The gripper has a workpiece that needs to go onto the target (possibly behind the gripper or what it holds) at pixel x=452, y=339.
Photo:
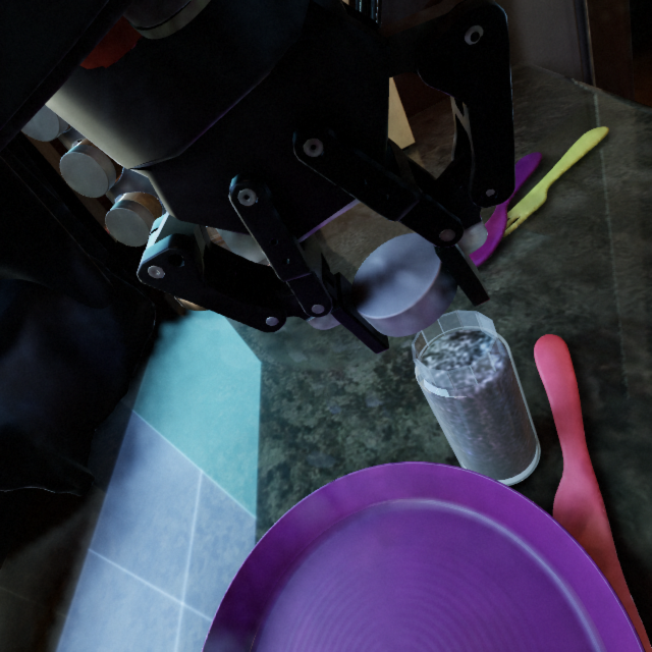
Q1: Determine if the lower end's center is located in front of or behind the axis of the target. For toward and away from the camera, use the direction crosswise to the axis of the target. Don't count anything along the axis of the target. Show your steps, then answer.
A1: Lower end at (411, 293), target at (452, 339)
Gap along the axis ≈ 21.3 mm
Pushed straight on, it lands at (426, 328)
Its miss has a component of 20.5 px away from the viewer
Scale that way ≈ 1.53 px/mm
Offset = 20.5 / 1.53 = 13.4 mm
=> behind
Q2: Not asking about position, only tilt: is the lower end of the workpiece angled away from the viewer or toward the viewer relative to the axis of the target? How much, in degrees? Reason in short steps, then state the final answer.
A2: Lower end at (411, 293)
10 mm back along its center line: (399, 280)
If it were straight, that would be at (403, 276)
The difference has a component of 1.8 px toward the viewer
At about 1.36 px/mm, that's 1.8 / 1.36 = 1.3 mm
Its upper end leans asin(1.3 / 10) = 7° that way, so its lower end points away from the viewer
=> away, 7°
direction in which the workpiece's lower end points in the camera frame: [0.60, 0.51, 0.62]
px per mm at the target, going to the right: 2.4
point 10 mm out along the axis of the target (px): (445, 323)
